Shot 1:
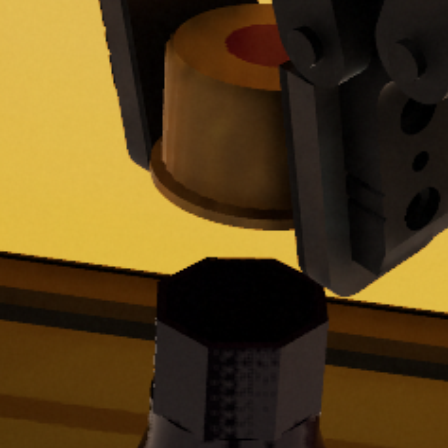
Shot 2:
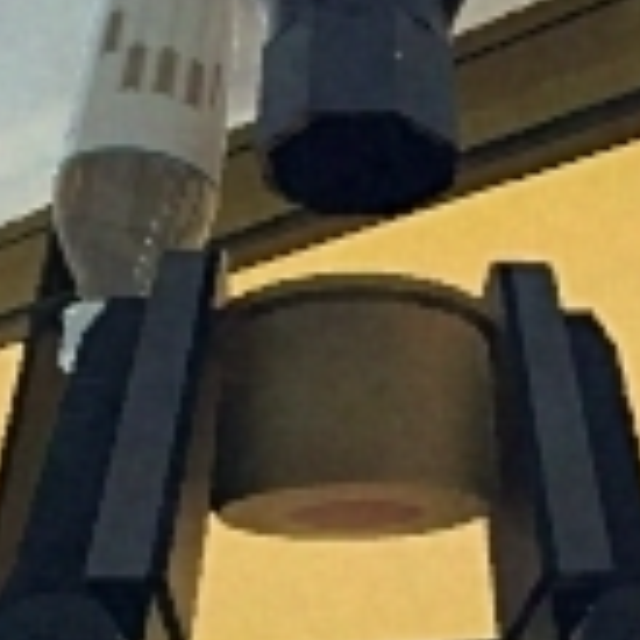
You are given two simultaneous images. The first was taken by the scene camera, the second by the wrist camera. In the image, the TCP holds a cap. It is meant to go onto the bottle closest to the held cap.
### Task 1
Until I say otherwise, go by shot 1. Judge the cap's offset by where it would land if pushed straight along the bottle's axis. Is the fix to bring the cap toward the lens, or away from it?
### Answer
Toward the lens, 2.6 mm.

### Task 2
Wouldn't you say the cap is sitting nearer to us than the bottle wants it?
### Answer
No

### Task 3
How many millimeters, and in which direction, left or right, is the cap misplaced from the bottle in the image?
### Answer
2.4 mm, right

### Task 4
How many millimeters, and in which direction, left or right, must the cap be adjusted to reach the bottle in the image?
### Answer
2.4 mm, left

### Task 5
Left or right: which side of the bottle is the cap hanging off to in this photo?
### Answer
right
